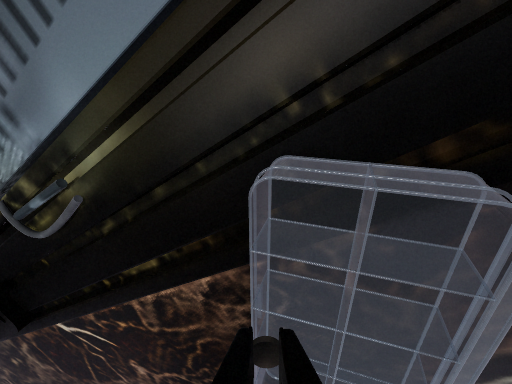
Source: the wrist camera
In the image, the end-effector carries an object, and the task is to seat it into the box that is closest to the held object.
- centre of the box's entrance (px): [293, 343]
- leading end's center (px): [266, 346]
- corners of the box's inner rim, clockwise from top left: [252, 308], [343, 332], [333, 377], [253, 352]
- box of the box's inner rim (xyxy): [252, 308, 343, 377]
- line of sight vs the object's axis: 47.6°
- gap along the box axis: 2.2 mm
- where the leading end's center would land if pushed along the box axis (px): [267, 340]
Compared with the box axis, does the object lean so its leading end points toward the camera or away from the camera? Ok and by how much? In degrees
away, 11.0°
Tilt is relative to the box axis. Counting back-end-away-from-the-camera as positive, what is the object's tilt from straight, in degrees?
-11.0 degrees
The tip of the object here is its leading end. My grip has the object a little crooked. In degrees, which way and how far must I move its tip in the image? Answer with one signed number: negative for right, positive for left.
-13.5°
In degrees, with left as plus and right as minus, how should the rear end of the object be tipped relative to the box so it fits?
+13.5°
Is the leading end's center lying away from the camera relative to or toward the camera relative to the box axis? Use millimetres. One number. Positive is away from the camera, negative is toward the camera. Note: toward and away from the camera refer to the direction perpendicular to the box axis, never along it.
3.8
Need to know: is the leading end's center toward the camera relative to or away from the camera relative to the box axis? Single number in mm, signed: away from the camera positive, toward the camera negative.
3.8
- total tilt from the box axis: 17.4°
